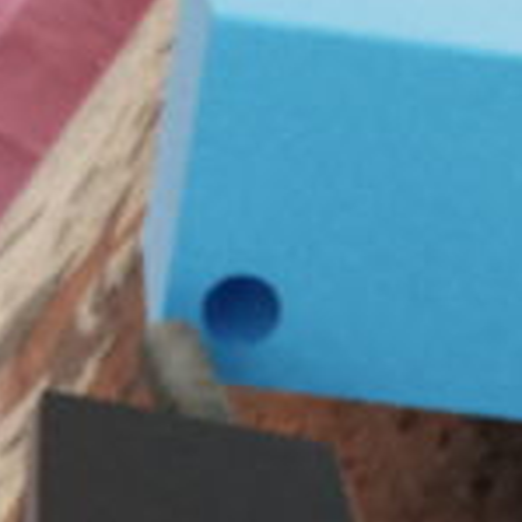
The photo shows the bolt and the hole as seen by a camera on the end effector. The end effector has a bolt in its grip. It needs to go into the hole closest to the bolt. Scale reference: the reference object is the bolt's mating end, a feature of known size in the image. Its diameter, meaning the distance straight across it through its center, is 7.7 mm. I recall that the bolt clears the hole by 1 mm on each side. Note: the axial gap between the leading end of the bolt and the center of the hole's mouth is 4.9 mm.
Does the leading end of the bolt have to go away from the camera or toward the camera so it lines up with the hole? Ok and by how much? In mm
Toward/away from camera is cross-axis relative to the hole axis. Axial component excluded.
Toward, 0.5 mm
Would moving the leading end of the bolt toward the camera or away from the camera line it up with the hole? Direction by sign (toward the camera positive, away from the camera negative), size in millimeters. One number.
0.5
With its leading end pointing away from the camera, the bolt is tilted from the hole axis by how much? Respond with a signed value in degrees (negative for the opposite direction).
-13
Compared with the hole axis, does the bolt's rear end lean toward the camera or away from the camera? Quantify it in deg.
Away, 13°
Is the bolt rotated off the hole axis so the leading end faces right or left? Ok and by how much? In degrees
Left, 10°
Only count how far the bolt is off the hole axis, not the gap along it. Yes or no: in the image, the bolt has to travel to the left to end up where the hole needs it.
No
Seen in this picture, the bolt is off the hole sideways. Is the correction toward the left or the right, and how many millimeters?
Toward the right, 9.4 mm
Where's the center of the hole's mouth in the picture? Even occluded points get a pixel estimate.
[241, 310]
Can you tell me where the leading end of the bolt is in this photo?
[168, 344]
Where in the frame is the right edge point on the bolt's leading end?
[199, 335]
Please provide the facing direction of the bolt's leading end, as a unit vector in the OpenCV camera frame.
[-0.20, -0.51, 0.84]
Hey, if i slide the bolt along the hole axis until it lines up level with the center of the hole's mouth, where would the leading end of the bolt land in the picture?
[166, 325]
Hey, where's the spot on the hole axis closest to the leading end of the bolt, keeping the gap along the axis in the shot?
[245, 329]
